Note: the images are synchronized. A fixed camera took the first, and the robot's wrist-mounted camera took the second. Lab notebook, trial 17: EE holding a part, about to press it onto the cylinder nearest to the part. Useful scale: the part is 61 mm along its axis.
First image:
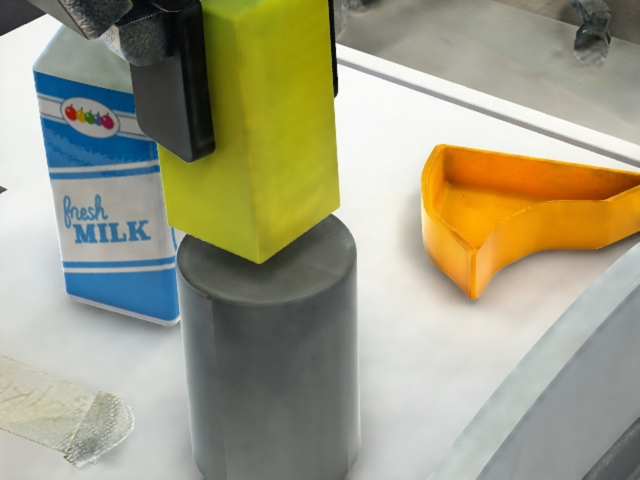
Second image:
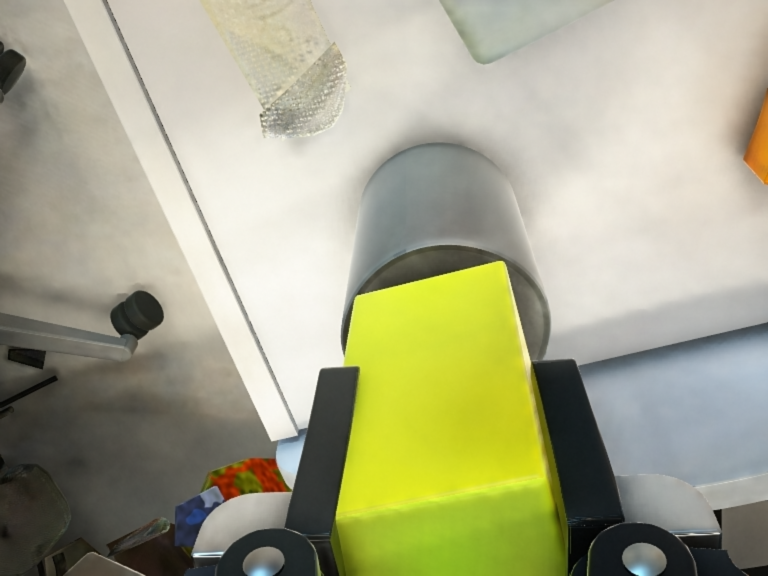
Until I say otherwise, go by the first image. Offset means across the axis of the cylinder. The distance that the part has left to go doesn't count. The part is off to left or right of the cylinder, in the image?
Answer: Left

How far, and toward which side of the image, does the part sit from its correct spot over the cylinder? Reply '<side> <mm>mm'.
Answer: left 2mm

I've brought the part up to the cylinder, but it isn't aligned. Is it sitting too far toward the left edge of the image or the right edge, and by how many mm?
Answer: The left edge, 2 mm

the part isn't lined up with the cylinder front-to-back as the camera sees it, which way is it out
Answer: back, away from the camera

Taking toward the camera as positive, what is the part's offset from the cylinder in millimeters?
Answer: -3 mm

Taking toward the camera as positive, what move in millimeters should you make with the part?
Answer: 3 mm

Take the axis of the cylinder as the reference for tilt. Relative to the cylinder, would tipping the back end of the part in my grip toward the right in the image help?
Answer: Yes

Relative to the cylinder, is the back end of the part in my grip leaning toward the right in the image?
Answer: No

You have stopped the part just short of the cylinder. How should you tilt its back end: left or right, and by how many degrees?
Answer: Right, 2°

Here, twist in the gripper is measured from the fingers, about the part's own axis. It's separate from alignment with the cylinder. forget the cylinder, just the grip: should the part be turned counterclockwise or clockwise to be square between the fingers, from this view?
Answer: clockwise
